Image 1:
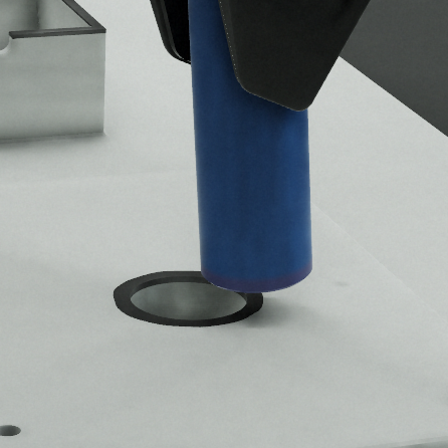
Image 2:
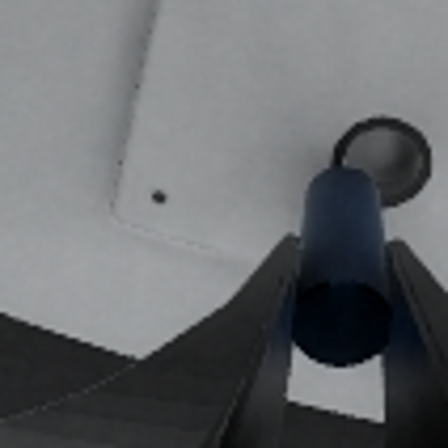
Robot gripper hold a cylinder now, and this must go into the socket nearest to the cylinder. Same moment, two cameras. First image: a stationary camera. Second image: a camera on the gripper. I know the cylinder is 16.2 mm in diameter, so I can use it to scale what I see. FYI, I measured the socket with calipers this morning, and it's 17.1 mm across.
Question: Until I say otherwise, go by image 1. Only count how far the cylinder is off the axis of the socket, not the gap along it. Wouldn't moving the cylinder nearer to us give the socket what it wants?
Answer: No
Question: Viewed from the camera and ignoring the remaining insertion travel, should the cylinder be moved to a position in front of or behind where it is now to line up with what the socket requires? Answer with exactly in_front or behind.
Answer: behind
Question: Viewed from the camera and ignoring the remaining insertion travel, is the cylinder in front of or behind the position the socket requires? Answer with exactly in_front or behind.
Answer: in_front
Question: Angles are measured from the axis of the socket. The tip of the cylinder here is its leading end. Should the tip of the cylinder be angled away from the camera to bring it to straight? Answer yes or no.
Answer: no
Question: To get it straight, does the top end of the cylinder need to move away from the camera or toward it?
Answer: Away
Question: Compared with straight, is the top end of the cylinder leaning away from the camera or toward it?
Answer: Toward
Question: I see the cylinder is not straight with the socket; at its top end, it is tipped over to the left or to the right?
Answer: It is tipped to the left.
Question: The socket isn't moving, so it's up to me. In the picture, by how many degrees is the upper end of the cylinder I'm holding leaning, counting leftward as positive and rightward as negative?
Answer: 4°
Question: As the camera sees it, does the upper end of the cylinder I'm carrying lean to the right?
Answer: No
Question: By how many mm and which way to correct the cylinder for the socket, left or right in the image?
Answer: 9.7 mm left
